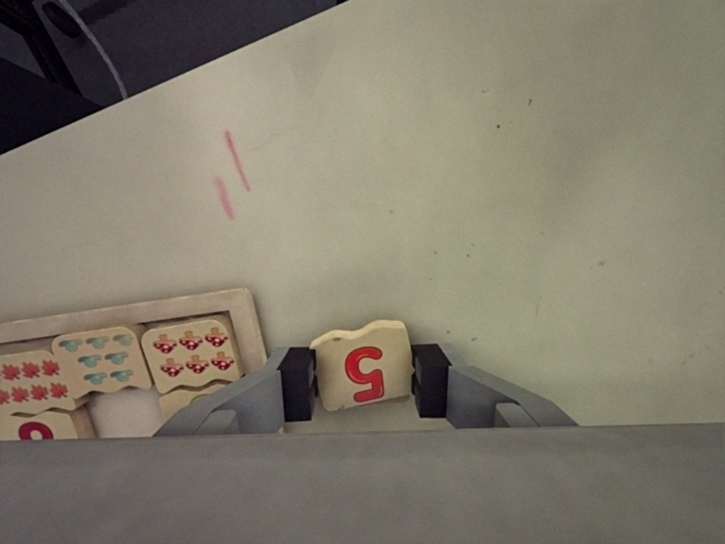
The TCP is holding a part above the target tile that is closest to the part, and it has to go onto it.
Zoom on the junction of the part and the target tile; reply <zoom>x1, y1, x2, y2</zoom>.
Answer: <zoom>240, 240, 470, 470</zoom>
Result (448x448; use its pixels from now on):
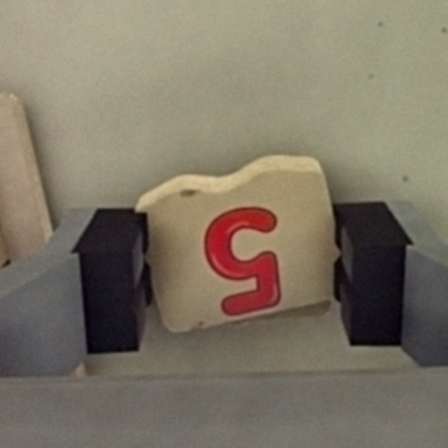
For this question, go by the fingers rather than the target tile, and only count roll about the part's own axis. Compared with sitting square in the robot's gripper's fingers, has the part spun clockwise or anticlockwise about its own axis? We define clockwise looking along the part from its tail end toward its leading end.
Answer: Anticlockwise
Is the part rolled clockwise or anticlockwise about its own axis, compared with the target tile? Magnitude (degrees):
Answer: 8° anticlockwise
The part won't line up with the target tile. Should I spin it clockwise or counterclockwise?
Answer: Spin it 8° clockwise.
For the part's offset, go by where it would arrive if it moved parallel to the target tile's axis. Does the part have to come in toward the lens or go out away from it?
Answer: out
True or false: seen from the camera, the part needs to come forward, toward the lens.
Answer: False
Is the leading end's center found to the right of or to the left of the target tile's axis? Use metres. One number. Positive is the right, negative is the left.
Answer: -0.0002
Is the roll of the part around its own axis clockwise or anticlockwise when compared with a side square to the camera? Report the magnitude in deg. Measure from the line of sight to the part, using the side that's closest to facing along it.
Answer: 12° anticlockwise
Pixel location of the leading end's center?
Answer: (240, 231)
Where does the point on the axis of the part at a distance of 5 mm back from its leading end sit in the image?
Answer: (240, 246)
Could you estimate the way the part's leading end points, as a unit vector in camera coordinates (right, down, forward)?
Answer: [-0.01, -0.18, 0.98]
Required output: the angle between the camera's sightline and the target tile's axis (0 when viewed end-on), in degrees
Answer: 33
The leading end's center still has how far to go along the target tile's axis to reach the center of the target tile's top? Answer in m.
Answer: 0.0033 m
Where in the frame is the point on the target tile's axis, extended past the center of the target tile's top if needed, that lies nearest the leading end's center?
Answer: (242, 273)
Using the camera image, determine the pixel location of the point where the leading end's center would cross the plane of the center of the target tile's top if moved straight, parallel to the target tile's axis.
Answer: (240, 223)
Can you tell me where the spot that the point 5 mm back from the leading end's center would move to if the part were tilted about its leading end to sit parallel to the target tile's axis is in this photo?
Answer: (240, 246)
